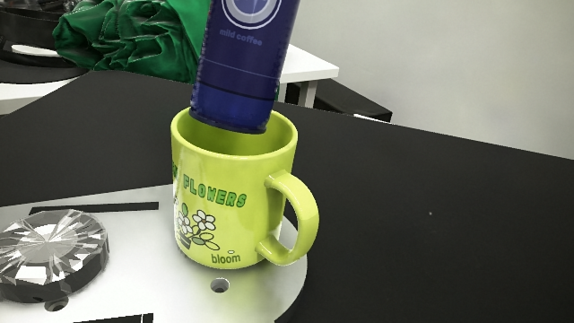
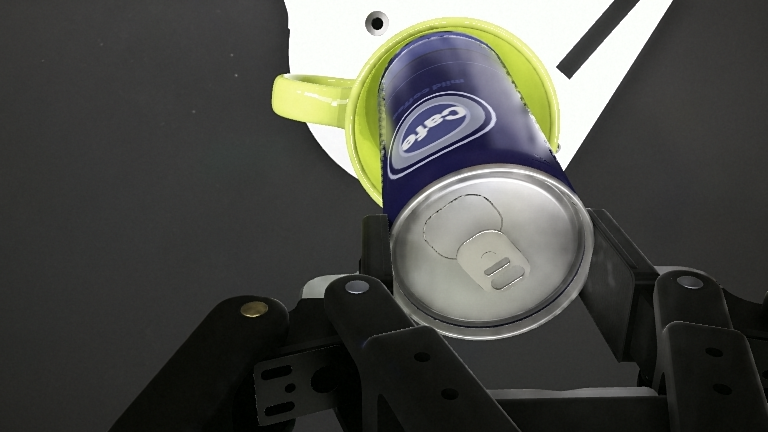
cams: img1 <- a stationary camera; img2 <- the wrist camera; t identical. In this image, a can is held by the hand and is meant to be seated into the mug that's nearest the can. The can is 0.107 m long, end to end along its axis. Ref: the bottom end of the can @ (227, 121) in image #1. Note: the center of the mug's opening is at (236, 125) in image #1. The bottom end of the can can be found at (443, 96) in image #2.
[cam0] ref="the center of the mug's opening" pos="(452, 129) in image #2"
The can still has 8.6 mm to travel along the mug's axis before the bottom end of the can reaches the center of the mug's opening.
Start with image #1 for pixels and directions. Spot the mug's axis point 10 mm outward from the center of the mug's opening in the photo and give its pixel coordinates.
(237, 112)
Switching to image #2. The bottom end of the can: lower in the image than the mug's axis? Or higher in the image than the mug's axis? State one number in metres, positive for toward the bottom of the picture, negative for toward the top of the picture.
-0.0135
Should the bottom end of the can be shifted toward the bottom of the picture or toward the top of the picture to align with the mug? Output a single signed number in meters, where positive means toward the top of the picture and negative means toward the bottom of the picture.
-0.0135
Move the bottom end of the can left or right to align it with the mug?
Right
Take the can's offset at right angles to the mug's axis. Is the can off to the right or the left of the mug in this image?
The left
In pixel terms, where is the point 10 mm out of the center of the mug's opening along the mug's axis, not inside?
(454, 132)
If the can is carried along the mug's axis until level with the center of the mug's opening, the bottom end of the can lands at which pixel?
(442, 94)
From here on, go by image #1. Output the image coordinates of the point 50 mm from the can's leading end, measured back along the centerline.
(246, 42)
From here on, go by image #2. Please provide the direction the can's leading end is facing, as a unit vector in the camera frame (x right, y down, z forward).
[-0.03, -0.53, 0.85]
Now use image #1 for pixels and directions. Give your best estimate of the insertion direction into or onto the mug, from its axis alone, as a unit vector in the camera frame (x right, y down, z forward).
[-0.14, 0.85, 0.51]
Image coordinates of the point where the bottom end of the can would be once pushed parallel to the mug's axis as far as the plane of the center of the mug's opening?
(227, 133)
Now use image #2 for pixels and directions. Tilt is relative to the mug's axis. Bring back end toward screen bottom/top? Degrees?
Toward screen top, 17°
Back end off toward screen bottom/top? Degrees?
Toward screen bottom, 17°
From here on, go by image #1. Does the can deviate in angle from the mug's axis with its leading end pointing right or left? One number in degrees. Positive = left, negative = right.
9
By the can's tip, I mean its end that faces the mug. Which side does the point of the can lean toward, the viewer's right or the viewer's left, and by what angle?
The viewer's left, 9°
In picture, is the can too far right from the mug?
No
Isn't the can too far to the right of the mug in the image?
No
